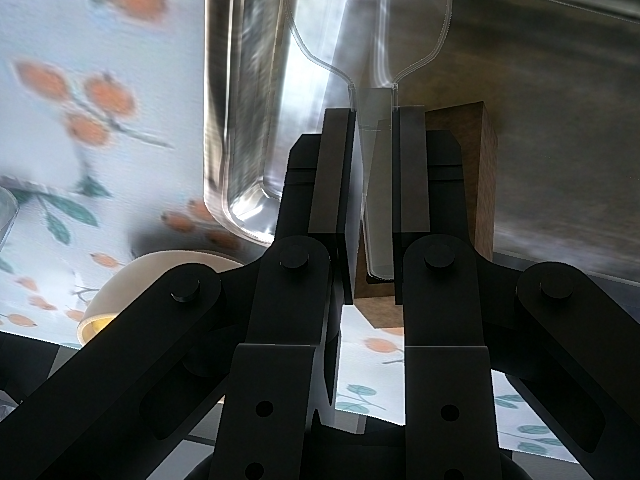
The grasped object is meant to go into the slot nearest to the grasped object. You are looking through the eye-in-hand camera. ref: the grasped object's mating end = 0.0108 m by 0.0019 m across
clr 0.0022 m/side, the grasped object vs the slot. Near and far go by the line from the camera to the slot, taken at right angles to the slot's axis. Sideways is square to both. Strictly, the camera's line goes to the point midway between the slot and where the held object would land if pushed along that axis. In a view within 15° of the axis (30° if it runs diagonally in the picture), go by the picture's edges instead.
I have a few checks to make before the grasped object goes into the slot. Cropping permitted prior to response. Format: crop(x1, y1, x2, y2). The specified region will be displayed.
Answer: crop(280, 190, 450, 360)
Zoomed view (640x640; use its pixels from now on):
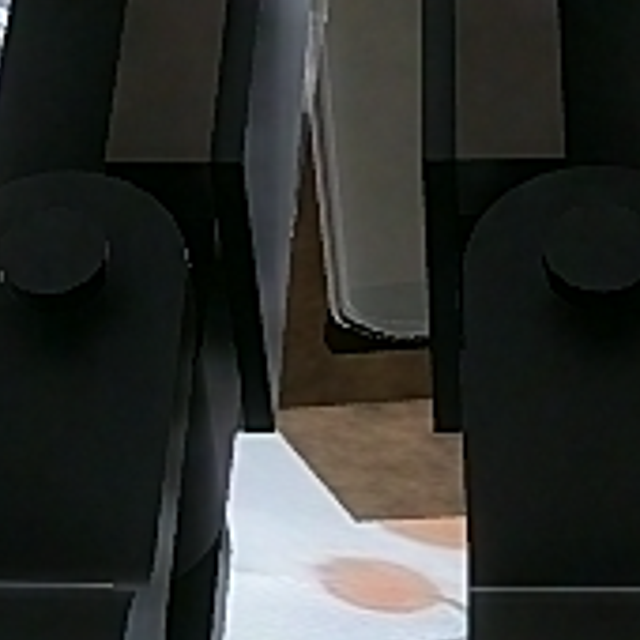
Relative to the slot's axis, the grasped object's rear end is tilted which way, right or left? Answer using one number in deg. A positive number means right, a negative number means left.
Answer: 14
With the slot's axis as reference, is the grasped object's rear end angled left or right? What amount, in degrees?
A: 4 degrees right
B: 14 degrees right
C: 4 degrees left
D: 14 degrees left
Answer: B
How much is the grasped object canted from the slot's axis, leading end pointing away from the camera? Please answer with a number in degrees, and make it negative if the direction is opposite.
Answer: 14
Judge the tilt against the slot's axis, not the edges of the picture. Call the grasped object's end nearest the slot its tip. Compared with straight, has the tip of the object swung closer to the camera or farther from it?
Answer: farther
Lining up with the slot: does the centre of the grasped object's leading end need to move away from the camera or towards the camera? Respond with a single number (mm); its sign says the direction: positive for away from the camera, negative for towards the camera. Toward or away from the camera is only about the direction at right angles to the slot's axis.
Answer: 3
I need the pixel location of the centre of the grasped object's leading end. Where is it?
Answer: (402, 335)
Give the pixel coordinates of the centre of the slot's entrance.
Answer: (411, 315)
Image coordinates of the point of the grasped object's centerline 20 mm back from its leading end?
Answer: (393, 212)
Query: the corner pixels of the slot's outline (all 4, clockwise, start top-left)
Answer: (330, 288), (504, 273), (496, 342), (320, 356)
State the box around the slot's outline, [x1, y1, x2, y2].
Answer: [320, 273, 504, 356]
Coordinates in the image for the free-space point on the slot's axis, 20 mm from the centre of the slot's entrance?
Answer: (318, 186)
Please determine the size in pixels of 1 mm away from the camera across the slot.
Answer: 9.9
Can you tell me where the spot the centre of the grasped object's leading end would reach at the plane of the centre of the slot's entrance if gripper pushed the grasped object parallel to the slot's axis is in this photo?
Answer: (414, 351)
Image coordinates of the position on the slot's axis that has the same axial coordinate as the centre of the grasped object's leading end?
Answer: (399, 298)
